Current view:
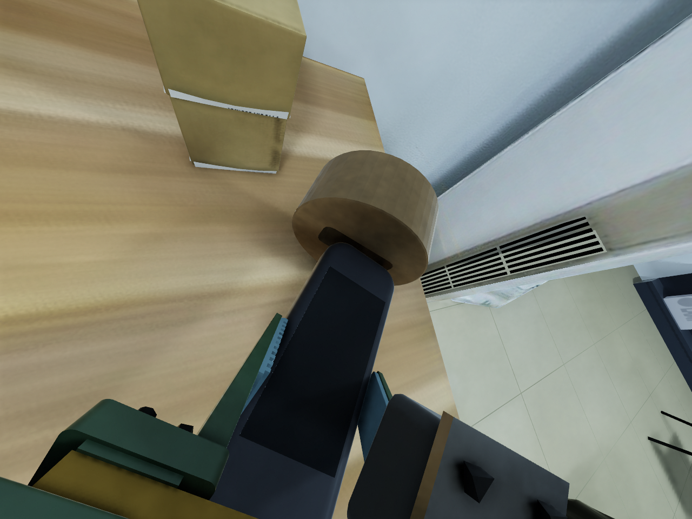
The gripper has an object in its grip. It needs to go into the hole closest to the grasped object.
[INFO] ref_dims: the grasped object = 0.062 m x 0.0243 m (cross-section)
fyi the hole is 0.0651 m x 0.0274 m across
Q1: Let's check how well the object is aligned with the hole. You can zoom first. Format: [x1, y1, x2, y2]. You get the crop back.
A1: [130, 99, 550, 519]
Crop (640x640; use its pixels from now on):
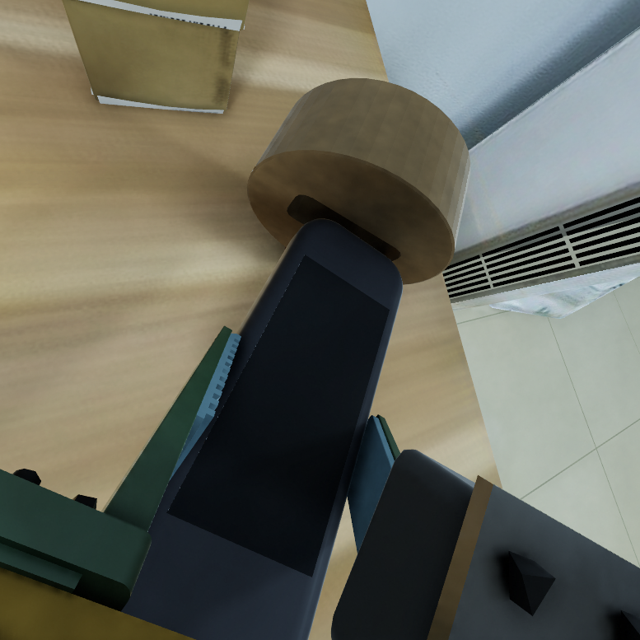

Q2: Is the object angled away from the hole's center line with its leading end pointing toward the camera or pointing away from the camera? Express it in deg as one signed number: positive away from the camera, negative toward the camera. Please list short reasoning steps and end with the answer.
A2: If it were straight, the object would be seen about 61° from end-on
It's seen about 52° from end-on
Its tail end leans 61 - 52 = 9° toward the camera, so its leading end points away from the camera
Final answer: 9

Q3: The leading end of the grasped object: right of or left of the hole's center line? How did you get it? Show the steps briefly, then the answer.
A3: Leading end at (354, 246), hole at (343, 233)
Gap along the axis ≈ 4.3 mm
Pushed straight in, it lands at (357, 240)
Its miss has a component of 15.2 px right
Scale that way ≈ 1.84 px/mm
Offset = 15.2 / 1.84 = 8.3 mm
Final answer: Right

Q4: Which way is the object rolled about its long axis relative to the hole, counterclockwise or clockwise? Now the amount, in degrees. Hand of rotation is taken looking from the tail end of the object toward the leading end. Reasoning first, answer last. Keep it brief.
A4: Across its leading end, its midline runs from (321, 224) to (386, 268)
Matched to the hole, that would run from (321, 224) to (386, 268)
So it's rolled about 0°
Final answer: 0°

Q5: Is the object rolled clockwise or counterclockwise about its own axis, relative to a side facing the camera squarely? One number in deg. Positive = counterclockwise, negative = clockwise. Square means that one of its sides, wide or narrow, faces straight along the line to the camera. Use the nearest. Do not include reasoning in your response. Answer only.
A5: -18

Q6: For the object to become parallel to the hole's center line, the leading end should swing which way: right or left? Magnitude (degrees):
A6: Left, 2°

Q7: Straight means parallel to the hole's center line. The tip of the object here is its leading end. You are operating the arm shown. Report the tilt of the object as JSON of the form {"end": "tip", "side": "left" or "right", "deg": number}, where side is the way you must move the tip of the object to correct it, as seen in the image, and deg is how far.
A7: {"end": "tip", "side": "left", "deg": 2}

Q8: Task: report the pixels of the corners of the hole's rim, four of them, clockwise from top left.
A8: (300, 190), (406, 254), (378, 267), (283, 212)

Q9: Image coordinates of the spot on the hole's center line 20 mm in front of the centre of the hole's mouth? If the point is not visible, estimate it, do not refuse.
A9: (330, 264)

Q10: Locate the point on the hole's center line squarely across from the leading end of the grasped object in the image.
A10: (340, 239)
